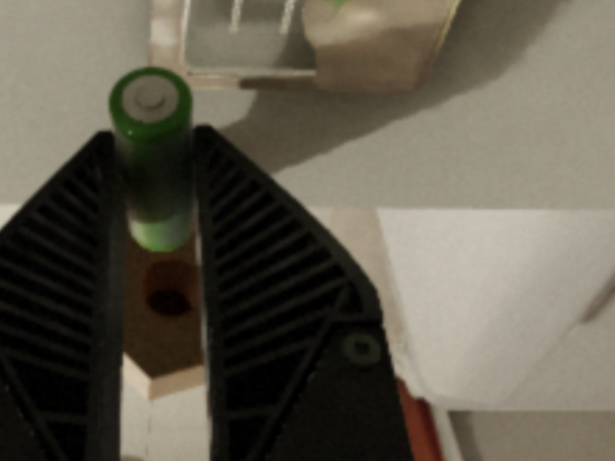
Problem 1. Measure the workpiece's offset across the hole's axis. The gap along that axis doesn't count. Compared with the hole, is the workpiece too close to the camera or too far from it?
Too far

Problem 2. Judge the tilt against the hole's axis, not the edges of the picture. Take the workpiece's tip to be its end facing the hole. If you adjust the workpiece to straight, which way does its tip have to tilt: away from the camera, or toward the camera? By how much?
Away from the camera, 5 degrees

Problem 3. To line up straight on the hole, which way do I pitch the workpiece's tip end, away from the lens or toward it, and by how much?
Away from the lens, 5°

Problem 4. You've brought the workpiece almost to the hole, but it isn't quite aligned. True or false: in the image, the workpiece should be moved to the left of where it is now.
False

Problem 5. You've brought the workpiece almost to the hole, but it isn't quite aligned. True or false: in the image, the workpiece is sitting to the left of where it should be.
True

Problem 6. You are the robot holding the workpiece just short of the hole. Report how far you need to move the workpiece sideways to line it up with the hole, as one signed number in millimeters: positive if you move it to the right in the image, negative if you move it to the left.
+4.0 mm

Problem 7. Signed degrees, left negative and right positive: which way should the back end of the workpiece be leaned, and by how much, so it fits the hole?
+4°

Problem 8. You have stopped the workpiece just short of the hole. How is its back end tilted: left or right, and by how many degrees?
Left, 4°
